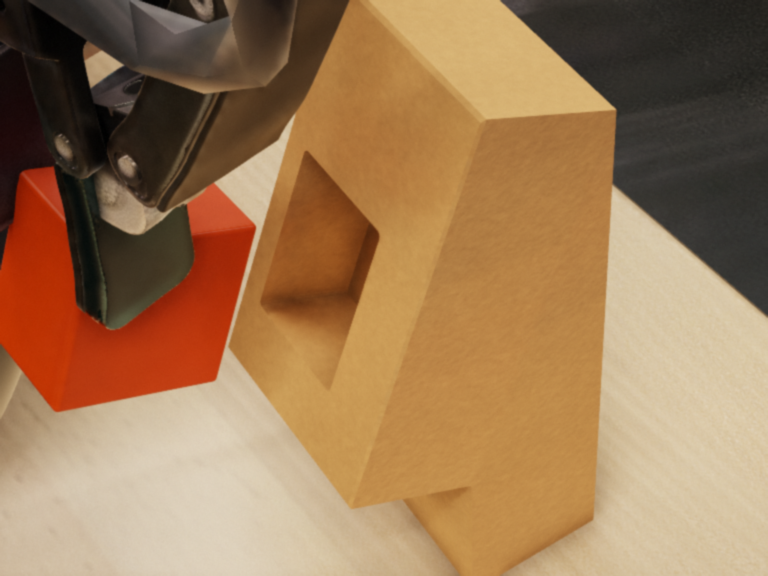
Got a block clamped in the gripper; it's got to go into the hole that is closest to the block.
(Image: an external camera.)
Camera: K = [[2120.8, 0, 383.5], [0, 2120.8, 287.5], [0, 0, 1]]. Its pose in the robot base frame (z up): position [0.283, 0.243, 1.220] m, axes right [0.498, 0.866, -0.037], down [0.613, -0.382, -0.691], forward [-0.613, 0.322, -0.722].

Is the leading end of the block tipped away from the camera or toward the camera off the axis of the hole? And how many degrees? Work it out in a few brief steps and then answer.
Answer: If it were straight, the block would be seen about 61° from end-on
It's seen about 58° from end-on
Its tail end leans 61 - 58 = 3° toward the camera, so its leading end points away from the camera
So: away, 3°
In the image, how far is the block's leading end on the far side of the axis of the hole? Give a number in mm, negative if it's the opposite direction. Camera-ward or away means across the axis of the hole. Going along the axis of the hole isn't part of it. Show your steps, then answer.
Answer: Leading end at x=201, y=266, hole at x=317, y=271
Gap along the axis ≈ 22.0 mm
Pushed straight in, it lands at x=297, y=255
Its miss has a component of 18.3 px away from the camera
Scale that way ≈ 2.7 px/mm
Offset = 18.3 / 2.7 = 6.8 mm
So: 6.8
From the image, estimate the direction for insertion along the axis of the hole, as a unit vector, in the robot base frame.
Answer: [0.00, 0.93, -0.36]
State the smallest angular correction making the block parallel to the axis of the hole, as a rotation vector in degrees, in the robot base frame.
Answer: [0, -1, -3]
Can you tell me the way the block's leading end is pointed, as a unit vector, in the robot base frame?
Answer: [-0.06, 0.93, -0.37]
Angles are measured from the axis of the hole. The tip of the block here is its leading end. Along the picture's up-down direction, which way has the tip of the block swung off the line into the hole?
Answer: Upward
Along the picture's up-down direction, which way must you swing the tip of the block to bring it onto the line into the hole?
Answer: Downward
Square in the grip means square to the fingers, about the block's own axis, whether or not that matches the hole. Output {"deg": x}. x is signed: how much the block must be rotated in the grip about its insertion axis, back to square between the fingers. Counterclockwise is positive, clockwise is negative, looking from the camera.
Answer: {"deg": 3}
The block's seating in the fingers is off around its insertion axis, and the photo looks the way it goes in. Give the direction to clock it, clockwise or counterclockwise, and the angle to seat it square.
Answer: counterclockwise, 3°
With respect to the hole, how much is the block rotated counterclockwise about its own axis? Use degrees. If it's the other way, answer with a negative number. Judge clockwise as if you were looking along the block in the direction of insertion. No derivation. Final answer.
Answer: 2
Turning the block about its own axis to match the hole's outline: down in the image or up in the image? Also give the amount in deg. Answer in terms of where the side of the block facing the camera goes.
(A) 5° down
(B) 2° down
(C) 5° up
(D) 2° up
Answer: B
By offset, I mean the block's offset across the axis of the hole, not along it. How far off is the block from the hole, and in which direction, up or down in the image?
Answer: 3.5 mm up
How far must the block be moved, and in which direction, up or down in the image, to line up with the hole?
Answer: 3.5 mm down
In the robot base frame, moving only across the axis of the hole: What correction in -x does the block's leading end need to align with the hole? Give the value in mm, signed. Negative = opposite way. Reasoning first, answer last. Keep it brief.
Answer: Move down in the image ≈ 3.5 mm, along [0.66, -0.27, -0.70]
Move away from the camera ≈ -6.8 mm, along [-0.75, -0.24, -0.61]
x: 3.5 × 0.66 + -6.8 × -0.75 = 7.4 mm
So: -7.4
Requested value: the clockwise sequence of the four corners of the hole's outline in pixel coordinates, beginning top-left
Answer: x=305, y=148, x=381, y=234, x=329, y=393, x=259, y=304
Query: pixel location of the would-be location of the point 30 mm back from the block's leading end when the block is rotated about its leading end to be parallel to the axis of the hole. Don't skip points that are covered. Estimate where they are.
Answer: x=60, y=282
